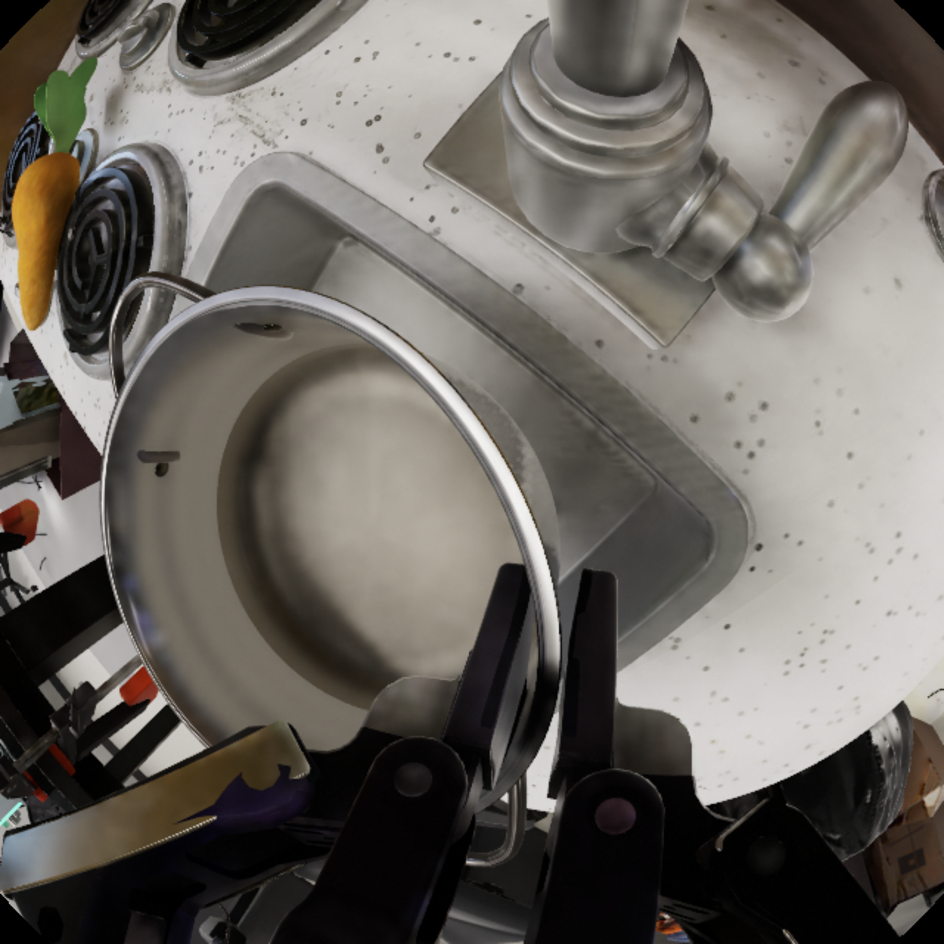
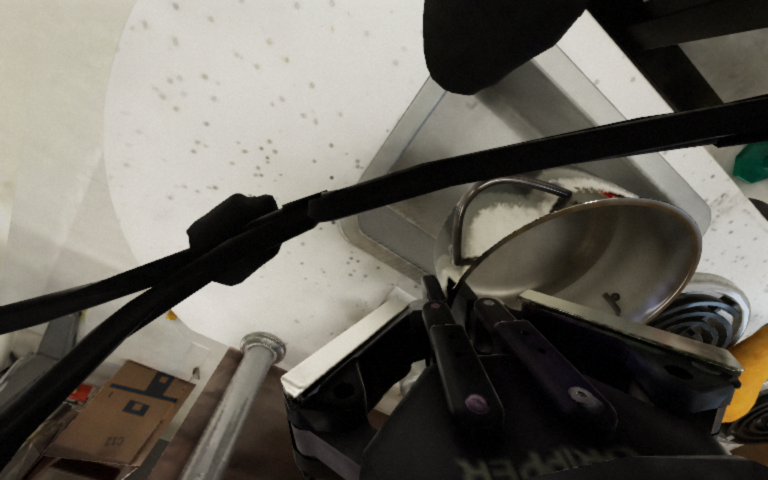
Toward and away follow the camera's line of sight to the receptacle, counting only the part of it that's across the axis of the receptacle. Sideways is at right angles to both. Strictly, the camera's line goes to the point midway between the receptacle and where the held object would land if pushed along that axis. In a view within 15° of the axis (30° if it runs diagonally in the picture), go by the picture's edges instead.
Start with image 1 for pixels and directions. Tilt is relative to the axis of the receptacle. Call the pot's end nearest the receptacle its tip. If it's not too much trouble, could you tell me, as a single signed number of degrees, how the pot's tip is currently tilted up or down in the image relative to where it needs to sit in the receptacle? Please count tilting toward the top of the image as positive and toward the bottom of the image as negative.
-9°
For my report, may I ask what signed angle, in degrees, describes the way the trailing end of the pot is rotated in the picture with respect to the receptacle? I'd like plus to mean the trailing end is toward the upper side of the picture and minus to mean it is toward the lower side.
+9°
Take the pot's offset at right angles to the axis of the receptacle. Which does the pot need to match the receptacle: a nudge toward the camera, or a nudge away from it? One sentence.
It needs a nudge away from the camera.
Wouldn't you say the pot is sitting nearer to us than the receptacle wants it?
Yes
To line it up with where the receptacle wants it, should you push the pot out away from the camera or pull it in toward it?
Push out
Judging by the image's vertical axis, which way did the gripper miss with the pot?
Down
